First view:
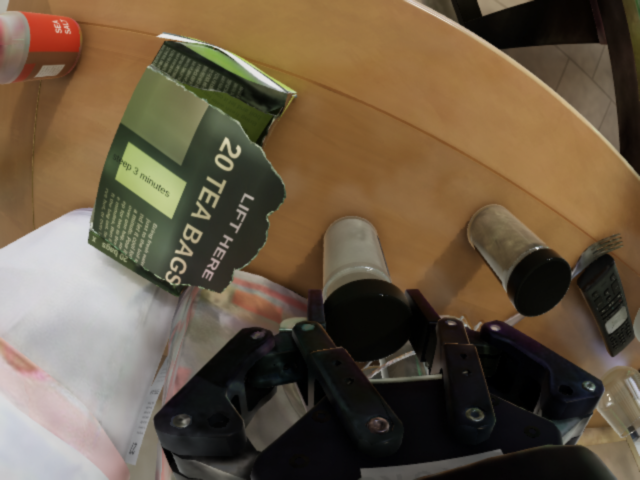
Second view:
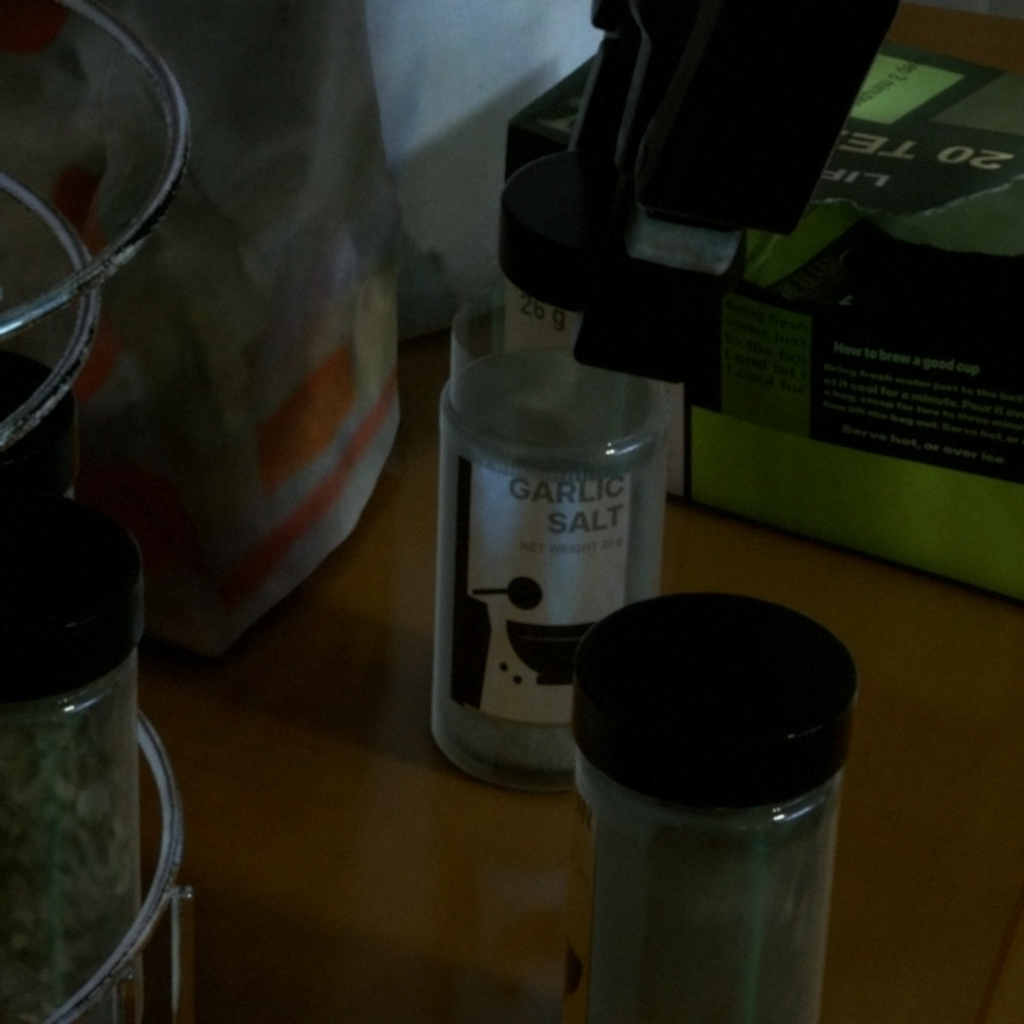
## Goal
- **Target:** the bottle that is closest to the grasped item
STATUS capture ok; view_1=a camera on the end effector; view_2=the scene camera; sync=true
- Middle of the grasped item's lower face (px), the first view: (365, 315)
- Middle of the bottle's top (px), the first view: (358, 298)
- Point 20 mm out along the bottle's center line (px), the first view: (361, 320)
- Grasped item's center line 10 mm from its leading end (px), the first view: (367, 328)
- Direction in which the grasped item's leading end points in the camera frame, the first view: [-0.01, -0.46, 0.89]
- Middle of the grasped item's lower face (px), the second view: (621, 260)
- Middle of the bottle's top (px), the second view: (556, 396)
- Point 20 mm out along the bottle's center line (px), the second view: (560, 300)
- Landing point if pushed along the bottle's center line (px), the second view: (613, 396)
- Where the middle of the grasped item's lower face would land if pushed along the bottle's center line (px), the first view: (360, 283)
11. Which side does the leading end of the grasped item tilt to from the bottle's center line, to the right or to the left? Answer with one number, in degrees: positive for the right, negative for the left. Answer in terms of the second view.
0
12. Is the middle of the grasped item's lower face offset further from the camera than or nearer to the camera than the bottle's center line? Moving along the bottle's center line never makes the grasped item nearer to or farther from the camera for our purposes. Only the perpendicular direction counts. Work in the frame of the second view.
Further
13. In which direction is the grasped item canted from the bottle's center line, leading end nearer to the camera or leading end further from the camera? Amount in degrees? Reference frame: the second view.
Further, 1°
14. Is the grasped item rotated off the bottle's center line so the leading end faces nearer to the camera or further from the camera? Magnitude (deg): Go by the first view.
0°
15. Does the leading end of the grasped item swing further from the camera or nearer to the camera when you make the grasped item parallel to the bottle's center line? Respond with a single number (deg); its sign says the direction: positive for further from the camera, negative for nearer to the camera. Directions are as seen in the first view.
0
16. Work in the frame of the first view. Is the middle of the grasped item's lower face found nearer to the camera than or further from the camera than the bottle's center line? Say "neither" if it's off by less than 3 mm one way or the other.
Nearer
